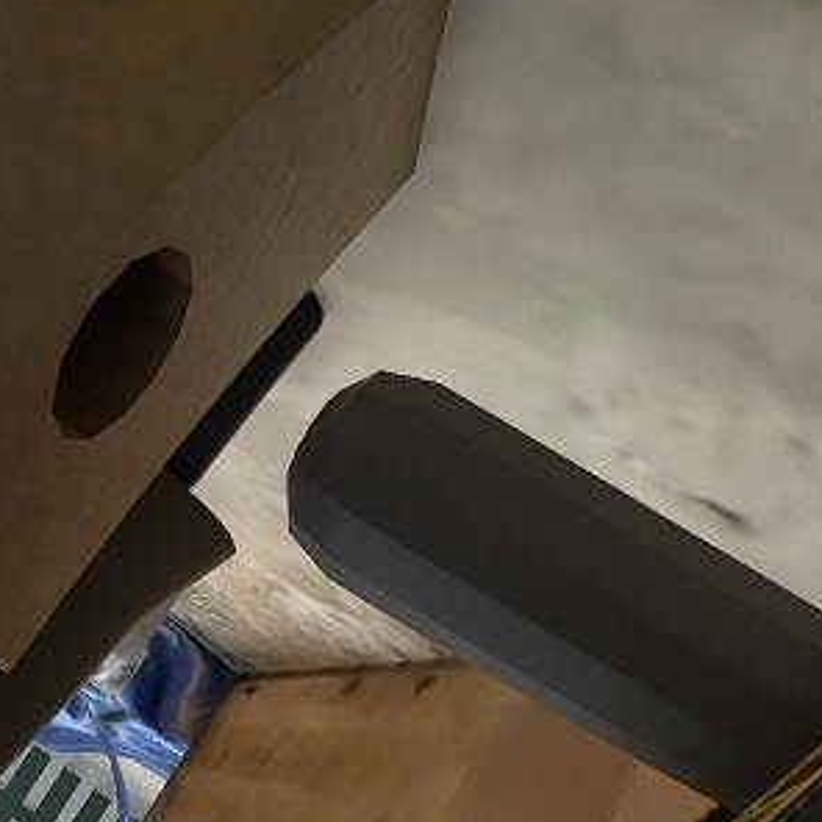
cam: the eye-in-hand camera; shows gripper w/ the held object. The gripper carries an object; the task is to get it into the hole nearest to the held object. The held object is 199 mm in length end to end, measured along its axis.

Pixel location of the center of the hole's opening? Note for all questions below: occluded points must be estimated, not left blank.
(125, 345)
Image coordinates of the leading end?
(315, 437)
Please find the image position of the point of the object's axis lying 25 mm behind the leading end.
(518, 558)
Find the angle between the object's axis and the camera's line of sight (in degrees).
76
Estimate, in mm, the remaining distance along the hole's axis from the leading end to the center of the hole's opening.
25.7 mm
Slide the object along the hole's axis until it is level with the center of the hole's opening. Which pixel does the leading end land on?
(131, 321)
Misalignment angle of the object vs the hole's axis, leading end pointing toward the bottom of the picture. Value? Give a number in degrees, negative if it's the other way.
+1
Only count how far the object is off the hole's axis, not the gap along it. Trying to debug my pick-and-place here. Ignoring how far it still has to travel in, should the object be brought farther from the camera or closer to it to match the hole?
Farther
